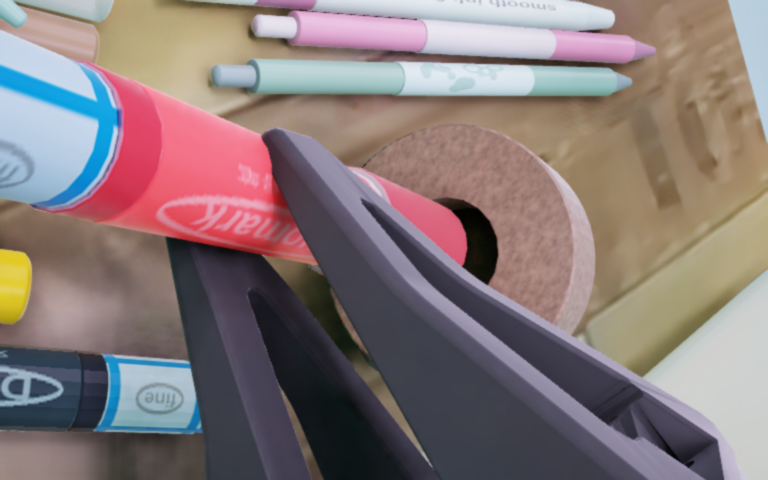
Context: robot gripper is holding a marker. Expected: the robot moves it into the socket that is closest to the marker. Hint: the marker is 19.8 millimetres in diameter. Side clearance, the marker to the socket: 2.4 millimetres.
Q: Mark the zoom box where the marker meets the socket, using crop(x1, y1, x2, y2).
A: crop(290, 110, 530, 350)
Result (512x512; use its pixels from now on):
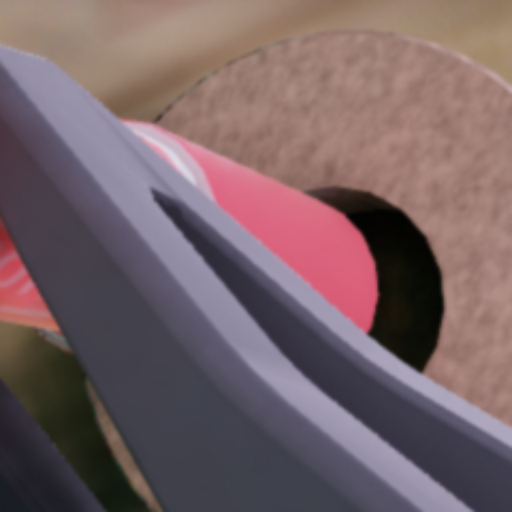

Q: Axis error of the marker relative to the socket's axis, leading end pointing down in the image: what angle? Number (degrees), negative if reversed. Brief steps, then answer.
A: Leading end at (287, 293)
10 mm back along its center line: (253, 282)
If it were straight, that would be at (251, 281)
The difference has a component of 0.0 px up in the image
At about 10.2 px/mm, that's 0.0 / 10.2 = 0.0 mm
Its tail end leans asin(0.0 / 10) = 0° that way
Final answer: 0

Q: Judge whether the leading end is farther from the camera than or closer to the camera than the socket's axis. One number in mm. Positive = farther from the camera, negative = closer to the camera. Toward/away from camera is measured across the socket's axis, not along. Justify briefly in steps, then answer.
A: Leading end at (287, 293), socket at (327, 305)
Gap along the axis ≈ 2.3 mm
Pushed straight in, it lands at (295, 295)
Its miss has a component of 33.7 px farther from the camera
Scale that way ≈ 9.03 px/mm
Offset = 33.7 / 9.03 = 3.7 mm
Final answer: 3.7

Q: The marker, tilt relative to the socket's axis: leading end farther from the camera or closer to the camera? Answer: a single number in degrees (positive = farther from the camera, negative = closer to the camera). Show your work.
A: Leading end at (287, 293)
10 mm back along its center line: (253, 282)
If it were straight, that would be at (251, 281)
The difference has a component of 1.7 px closer to the camera
At about 9.4 px/mm, that's 1.7 / 9.4 = 0.2 mm
Its tail end leans asin(0.2 / 10) = 1° that way, so its leading end points farther from the camera
Final answer: 1

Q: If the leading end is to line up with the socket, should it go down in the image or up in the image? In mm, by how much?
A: 0.0 mm
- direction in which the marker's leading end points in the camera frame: [0.38, 0.11, 0.92]
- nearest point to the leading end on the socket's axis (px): (320, 303)
